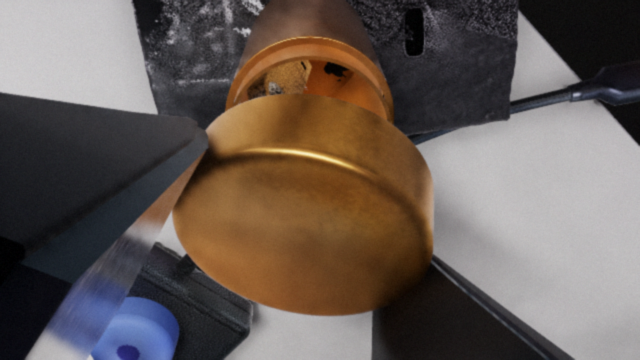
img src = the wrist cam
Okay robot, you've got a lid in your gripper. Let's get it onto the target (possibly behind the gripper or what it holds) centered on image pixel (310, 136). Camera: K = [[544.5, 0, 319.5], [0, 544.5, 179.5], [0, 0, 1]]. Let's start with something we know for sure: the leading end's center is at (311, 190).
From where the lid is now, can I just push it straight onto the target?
Not yet. Swing the lid's rear end 10 deg right and 17 deg to the near side, pivoting on its leading end. Move the lid 3.8 mm to the far side. Then guide it straight on.

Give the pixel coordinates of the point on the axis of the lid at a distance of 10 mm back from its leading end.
(298, 247)

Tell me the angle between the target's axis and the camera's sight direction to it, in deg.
24 deg

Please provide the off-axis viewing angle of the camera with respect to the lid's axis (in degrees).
48 deg

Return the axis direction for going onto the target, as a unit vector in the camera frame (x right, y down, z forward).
[-0.02, -0.48, 0.88]

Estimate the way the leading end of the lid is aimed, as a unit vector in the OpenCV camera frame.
[0.16, -0.71, 0.69]

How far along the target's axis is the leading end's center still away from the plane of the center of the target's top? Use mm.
26.6 mm

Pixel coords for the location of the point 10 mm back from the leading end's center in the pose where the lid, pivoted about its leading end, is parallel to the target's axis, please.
(312, 230)

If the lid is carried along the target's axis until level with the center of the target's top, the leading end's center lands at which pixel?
(310, 117)

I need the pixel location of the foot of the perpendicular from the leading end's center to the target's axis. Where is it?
(311, 213)

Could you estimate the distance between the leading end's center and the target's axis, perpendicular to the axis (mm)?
3.8 mm
